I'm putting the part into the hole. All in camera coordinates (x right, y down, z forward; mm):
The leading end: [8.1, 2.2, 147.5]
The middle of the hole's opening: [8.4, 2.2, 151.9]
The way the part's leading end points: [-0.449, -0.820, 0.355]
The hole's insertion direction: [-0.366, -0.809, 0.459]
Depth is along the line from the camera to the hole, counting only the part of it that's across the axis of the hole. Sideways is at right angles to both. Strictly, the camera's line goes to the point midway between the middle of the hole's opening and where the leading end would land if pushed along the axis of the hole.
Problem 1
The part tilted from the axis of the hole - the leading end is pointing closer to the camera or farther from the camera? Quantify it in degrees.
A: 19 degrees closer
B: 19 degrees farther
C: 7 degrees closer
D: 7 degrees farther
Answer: C
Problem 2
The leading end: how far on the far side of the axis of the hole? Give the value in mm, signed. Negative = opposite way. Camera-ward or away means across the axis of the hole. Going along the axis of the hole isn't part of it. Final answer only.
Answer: -4.0
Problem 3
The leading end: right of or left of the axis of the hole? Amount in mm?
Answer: 0.1 mm left
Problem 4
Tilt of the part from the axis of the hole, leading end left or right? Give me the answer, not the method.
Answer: Left
